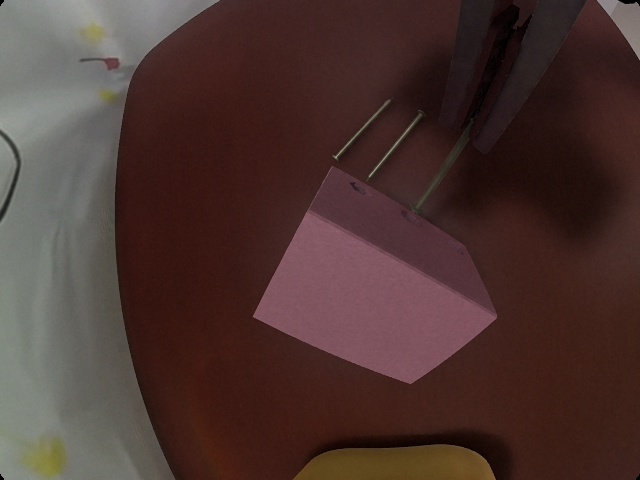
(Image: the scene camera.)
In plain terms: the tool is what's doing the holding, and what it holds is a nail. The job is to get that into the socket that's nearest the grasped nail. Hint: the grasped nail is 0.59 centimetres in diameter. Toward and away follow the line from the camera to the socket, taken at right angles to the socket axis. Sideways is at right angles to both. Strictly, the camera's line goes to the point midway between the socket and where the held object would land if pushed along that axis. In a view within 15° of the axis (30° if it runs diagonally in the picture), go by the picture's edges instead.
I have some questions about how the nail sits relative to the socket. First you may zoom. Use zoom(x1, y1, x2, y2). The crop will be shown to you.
zoom(350, 150, 460, 260)
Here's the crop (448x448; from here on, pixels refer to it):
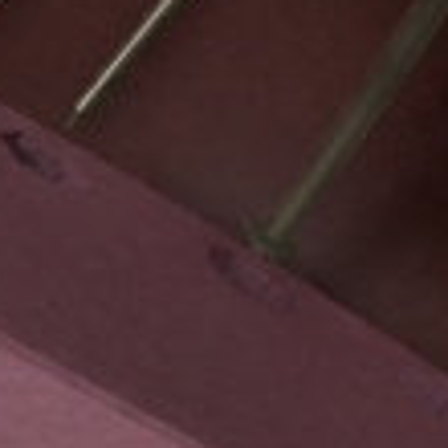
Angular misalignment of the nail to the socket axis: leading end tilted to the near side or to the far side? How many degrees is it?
11 degrees to the far side
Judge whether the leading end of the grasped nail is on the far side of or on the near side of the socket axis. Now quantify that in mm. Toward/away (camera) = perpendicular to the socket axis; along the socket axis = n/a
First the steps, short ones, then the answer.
Leading end at (269, 243), socket at (251, 280)
Gap along the axis ≈ 3.6 mm
Pushed straight in, it lands at (248, 271)
Its miss has a component of 5.1 px to the far side
Scale that way ≈ 2.94 px/mm
Offset = 5.1 / 2.94 = 1.7 mm
Answer: 1.7 mm to the far side
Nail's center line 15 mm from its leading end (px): (355, 120)
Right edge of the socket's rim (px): (293, 313)
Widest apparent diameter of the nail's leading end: 62 px
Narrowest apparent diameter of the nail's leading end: 26 px
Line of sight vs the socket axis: 73 degrees
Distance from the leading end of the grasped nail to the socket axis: 1.9 mm
